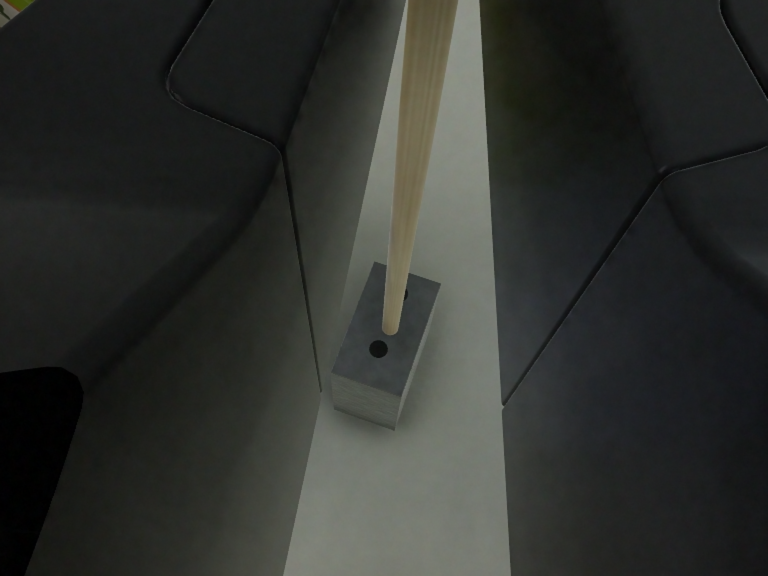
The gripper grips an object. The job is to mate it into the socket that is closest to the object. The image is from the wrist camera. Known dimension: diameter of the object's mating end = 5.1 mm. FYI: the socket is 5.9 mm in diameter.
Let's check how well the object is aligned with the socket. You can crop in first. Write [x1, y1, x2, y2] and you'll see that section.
[340, 290, 440, 390]
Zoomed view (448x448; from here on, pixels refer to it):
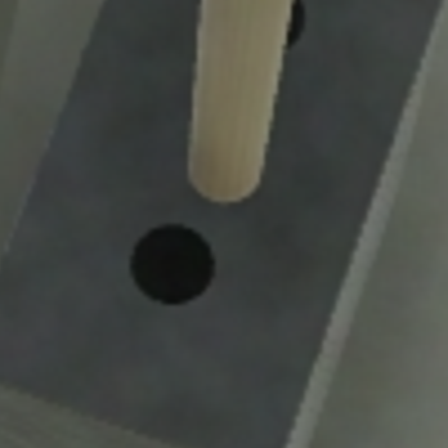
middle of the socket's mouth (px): [172, 264]
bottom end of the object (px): [224, 169]
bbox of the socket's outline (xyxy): [130, 224, 214, 304]
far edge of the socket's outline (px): [176, 224]
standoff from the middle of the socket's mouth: 9.1 mm
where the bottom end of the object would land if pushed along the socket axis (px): [219, 214]

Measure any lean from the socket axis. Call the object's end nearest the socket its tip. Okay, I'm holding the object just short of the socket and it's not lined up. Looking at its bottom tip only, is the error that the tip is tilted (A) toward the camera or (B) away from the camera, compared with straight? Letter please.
B

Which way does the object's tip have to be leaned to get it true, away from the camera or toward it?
Toward

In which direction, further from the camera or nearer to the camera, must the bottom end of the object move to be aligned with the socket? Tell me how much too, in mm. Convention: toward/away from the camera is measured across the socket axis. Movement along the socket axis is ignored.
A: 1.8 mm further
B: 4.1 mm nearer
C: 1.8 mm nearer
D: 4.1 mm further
B

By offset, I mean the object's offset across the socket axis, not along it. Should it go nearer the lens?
Yes
